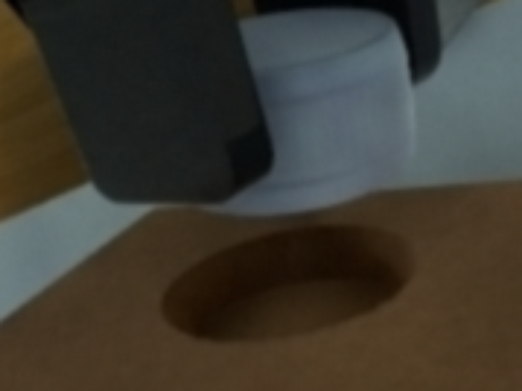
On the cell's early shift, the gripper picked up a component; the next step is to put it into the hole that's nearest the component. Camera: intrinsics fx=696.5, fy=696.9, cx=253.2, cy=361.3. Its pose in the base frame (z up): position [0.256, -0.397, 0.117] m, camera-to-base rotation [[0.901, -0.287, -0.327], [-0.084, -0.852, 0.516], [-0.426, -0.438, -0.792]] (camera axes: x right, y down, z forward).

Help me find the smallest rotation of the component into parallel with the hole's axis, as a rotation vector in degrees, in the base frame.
[-7, -3, 4]

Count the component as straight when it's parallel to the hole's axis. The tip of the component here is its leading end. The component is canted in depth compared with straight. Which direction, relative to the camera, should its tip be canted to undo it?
Toward the camera

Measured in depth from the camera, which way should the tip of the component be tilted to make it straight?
Toward the camera

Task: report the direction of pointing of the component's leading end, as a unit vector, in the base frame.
[-0.29, -0.37, -0.88]

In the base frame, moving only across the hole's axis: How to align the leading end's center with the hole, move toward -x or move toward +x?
-x

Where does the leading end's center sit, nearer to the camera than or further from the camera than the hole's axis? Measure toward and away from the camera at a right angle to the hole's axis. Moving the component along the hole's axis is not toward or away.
Further

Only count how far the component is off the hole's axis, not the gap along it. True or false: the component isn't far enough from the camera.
False

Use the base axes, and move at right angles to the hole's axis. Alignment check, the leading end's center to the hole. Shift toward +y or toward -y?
-y

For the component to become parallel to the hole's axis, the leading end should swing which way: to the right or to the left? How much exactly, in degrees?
4° right

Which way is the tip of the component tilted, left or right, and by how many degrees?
Left, 4 degrees
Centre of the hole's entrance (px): (286, 275)
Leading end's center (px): (289, 159)
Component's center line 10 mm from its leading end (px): (278, 68)
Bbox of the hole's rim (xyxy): [160, 225, 418, 341]
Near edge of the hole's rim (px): (295, 335)
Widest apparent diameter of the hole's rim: 262 px
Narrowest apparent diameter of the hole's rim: 104 px
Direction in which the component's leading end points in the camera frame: [0.15, 0.79, 0.60]
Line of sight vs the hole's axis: 67°
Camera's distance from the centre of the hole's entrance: 8.2 cm
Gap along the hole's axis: 1.16 cm
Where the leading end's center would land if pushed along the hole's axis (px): (307, 253)
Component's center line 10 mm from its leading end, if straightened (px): (272, 67)
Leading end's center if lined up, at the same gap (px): (265, 178)
